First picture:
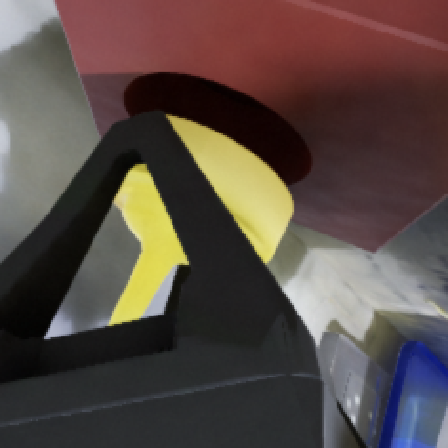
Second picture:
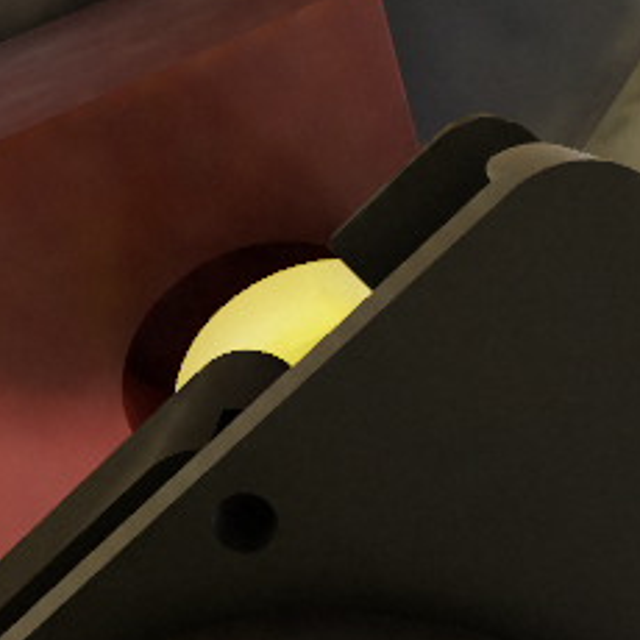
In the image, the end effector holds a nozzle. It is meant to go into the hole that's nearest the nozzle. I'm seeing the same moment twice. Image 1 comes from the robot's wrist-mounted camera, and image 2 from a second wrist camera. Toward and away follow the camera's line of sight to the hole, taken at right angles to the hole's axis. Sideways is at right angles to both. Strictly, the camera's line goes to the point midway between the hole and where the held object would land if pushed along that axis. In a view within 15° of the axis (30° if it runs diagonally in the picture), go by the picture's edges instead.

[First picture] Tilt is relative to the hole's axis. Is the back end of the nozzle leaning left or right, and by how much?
Left, 5°
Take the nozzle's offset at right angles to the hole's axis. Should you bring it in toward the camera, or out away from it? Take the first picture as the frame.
In toward the camera
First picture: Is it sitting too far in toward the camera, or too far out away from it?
Too far out away from it
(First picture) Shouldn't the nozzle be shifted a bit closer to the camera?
Yes
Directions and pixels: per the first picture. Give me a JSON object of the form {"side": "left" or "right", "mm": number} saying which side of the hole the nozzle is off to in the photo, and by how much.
{"side": "right", "mm": 2.0}
